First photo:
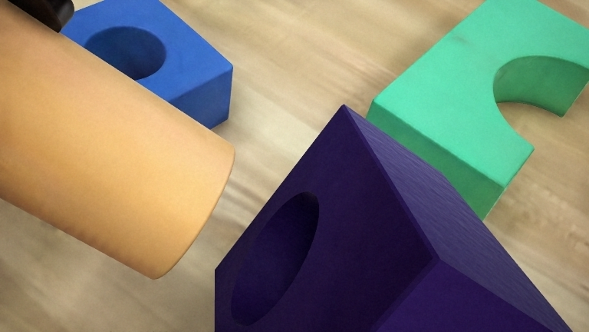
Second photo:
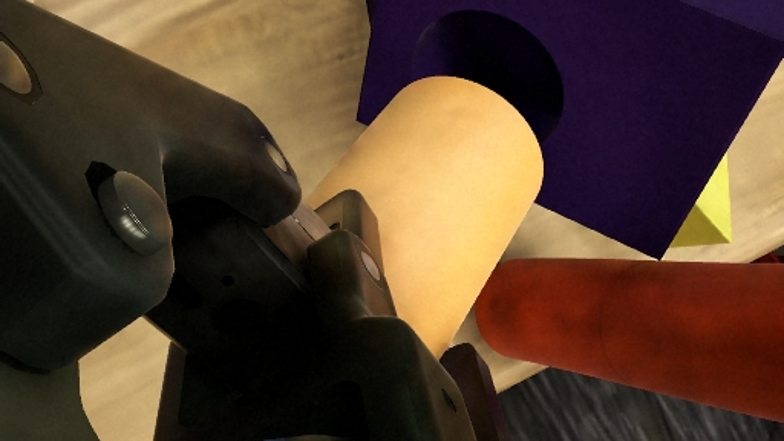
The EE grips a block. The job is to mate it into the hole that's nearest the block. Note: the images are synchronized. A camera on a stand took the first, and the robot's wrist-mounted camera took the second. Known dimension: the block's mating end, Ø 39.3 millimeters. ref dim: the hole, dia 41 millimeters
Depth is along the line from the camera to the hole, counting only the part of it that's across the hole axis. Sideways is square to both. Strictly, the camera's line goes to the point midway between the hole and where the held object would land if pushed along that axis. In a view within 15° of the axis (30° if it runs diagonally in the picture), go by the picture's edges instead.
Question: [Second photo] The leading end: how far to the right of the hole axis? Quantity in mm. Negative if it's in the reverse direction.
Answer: +4.4
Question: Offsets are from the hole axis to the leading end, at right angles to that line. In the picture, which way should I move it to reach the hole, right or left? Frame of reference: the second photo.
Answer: left
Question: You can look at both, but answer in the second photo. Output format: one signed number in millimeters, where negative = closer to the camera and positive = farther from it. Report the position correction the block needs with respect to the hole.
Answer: 3.3
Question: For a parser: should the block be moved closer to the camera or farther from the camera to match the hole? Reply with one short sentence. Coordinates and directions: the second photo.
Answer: It should be moved farther from the camera.
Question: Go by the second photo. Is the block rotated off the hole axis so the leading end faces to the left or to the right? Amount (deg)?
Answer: 1° right
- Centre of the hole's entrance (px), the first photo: (273, 256)
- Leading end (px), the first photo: (193, 211)
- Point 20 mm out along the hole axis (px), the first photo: (211, 221)
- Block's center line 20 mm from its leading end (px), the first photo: (123, 170)
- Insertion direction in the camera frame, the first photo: [0.80, 0.51, 0.32]
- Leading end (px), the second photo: (462, 150)
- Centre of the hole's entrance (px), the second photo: (484, 86)
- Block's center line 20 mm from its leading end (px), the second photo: (424, 204)
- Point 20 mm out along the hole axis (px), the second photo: (452, 130)
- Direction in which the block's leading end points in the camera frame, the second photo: [0.46, -0.61, 0.65]
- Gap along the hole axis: 27.0 mm
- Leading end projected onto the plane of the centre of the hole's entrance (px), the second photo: (505, 87)
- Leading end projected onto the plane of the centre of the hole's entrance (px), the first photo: (279, 260)
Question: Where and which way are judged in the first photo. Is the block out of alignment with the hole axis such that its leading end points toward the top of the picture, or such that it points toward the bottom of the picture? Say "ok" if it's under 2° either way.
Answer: ok
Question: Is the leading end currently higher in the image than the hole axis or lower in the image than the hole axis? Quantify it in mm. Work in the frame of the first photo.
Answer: 0.2 mm lower
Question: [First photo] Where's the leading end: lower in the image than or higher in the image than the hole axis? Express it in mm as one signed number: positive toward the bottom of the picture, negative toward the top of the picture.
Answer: +0.2
